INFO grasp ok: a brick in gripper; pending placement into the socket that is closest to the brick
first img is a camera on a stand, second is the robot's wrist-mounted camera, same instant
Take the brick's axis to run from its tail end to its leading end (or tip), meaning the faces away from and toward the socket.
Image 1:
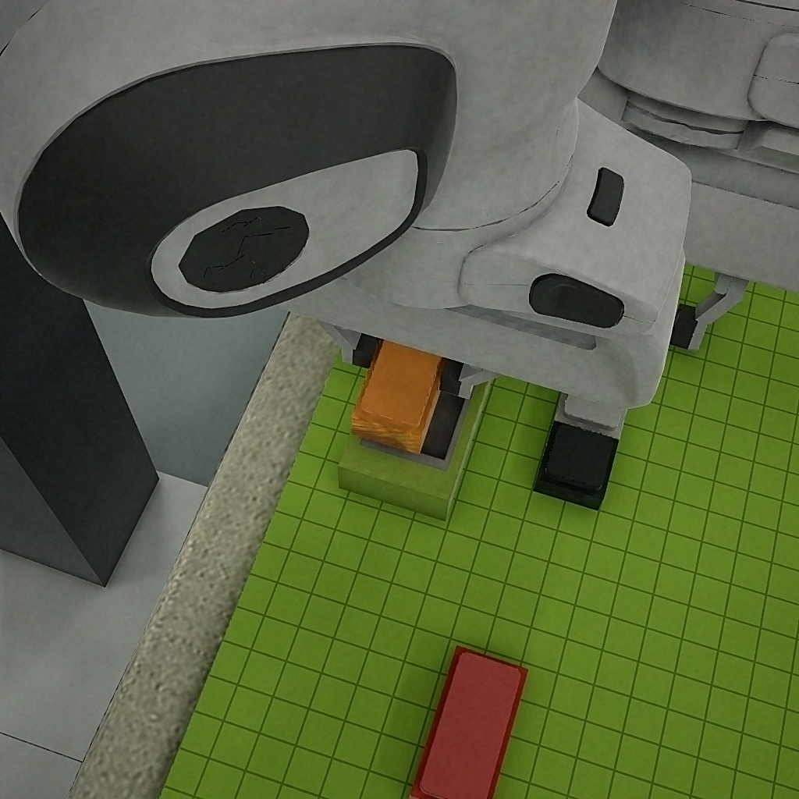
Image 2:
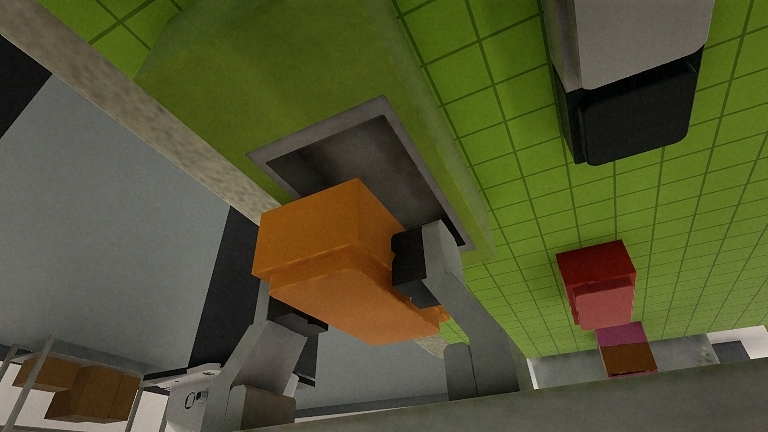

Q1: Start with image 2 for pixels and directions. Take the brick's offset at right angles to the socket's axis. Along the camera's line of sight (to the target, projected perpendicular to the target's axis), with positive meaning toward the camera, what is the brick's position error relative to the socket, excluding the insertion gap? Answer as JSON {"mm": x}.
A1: {"mm": -9.8}

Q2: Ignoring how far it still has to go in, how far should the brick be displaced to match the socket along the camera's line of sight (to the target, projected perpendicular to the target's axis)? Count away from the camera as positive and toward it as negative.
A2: -9.8 mm

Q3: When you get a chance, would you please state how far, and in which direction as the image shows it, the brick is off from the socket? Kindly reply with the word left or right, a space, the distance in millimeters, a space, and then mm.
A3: left 5.0 mm
